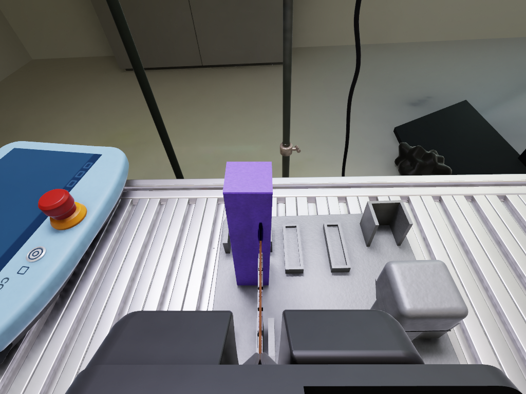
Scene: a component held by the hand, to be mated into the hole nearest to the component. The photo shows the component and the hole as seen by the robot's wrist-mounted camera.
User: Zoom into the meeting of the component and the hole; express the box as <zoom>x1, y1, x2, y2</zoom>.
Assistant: <zoom>170, 164, 400, 394</zoom>
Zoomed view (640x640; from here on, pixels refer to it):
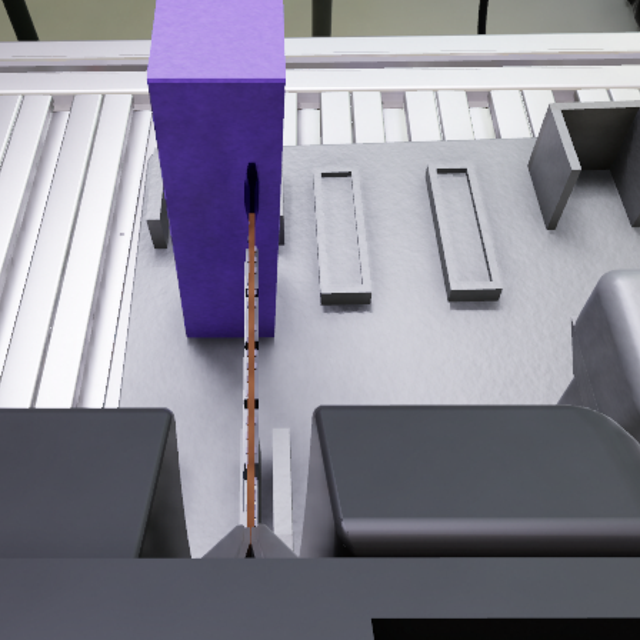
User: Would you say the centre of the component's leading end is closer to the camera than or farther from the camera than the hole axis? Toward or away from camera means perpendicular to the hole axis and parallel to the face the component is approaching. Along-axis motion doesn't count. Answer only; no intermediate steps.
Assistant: Farther
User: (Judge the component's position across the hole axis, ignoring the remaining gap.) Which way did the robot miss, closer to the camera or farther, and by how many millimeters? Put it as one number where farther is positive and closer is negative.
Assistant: +4 mm
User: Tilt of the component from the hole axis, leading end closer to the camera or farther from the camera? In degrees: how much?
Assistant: 0°
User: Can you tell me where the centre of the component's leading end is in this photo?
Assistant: [252, 244]
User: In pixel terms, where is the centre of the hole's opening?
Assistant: [251, 196]
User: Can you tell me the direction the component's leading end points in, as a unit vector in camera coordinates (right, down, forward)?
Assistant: [0.00, -0.74, 0.68]
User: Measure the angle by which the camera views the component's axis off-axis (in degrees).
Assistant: 59°
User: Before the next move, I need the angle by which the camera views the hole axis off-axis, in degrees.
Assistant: 56°
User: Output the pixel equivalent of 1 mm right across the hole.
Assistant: 3.6
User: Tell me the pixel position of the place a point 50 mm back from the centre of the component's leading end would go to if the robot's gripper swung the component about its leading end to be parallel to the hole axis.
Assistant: [251, 440]
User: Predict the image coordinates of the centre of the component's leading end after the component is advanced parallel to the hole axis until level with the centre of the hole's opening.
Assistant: [252, 204]
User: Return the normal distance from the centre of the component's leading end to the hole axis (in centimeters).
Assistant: 0.4 cm
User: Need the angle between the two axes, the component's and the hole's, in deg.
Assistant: 0°
